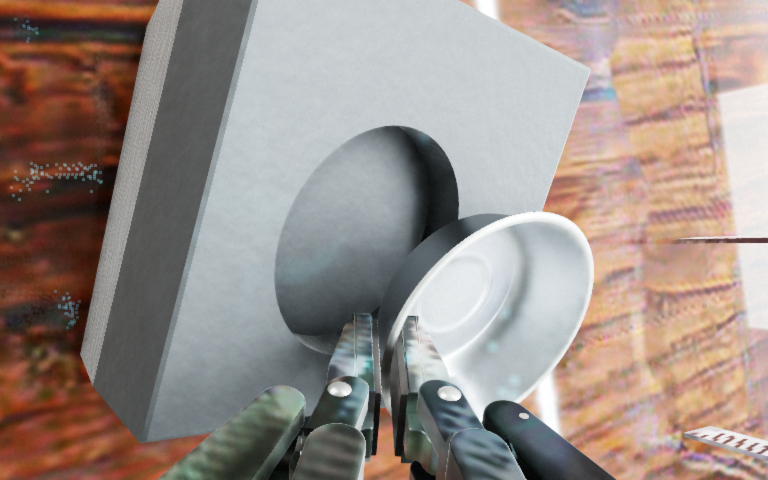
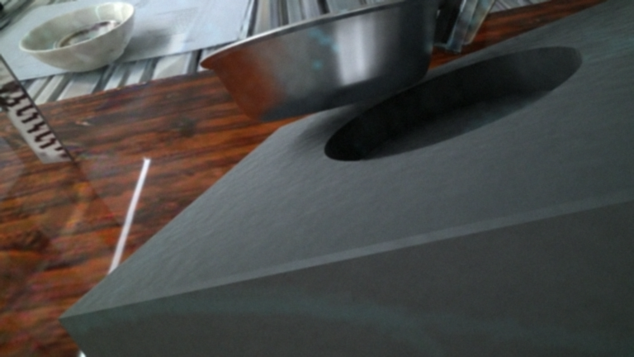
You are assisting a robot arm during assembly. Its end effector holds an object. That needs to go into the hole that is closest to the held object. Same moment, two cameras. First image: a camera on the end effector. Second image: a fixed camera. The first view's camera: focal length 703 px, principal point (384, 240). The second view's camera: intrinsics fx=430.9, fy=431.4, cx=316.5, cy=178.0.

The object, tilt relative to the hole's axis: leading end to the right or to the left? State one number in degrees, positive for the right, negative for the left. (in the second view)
-10
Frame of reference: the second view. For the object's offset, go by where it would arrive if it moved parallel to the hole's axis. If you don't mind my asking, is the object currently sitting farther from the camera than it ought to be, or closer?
farther
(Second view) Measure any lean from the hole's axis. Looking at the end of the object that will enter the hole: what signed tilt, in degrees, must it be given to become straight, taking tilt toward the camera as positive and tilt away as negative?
-7°
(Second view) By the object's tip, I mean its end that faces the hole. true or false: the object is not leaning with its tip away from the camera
true
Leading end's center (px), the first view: (452, 293)
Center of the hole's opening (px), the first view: (376, 244)
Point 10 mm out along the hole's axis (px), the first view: (400, 257)
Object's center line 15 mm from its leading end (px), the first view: (481, 320)
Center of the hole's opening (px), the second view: (439, 100)
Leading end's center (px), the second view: (337, 103)
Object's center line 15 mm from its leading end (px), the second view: (326, 55)
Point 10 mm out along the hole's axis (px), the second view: (426, 66)
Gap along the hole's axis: 7.6 mm
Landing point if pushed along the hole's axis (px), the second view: (346, 124)
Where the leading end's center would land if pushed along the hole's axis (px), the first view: (434, 284)
